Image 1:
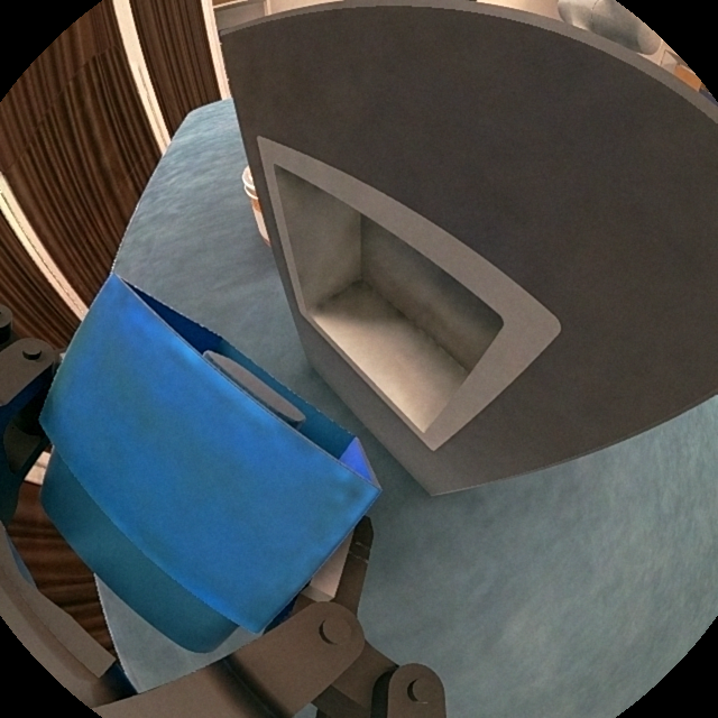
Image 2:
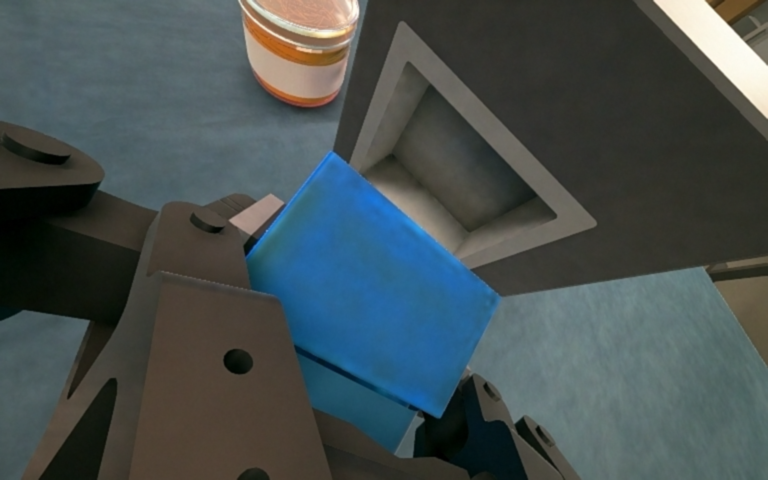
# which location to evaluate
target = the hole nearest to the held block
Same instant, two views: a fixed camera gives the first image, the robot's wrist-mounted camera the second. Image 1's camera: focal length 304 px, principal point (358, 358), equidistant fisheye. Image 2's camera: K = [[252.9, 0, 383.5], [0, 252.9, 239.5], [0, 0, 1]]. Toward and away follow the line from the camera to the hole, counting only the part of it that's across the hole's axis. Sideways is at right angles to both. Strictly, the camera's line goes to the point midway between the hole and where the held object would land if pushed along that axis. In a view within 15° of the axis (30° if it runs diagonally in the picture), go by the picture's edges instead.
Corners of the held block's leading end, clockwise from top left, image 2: (331, 149), (503, 298), (403, 270), (300, 193)
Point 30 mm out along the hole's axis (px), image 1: (267, 379)
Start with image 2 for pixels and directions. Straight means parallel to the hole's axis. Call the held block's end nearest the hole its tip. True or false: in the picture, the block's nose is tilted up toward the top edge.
True
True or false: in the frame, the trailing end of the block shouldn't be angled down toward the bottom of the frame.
True
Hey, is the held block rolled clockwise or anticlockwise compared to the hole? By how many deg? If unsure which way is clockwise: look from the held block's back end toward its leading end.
16 degrees clockwise
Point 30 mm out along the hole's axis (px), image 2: (384, 234)
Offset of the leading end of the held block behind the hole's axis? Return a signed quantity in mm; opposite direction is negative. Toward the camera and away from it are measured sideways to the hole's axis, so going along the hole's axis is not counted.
-1
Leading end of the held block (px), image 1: (263, 380)
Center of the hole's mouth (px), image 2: (429, 191)
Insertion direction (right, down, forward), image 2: [0.64, -0.62, 0.46]
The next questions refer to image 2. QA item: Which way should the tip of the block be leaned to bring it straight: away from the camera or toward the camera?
The tip should be leaned 14° away from the camera.
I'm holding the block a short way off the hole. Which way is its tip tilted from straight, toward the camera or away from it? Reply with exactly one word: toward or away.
toward
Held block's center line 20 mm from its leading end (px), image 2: (351, 282)
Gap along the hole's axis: 31 mm
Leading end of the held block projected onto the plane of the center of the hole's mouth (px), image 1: (358, 311)
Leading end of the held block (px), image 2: (382, 235)
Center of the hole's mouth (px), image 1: (358, 313)
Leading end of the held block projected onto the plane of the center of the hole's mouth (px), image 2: (430, 190)
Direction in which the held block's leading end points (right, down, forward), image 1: [0.58, -0.80, 0.14]
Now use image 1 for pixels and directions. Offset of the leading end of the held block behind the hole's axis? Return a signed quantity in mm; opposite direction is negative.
0
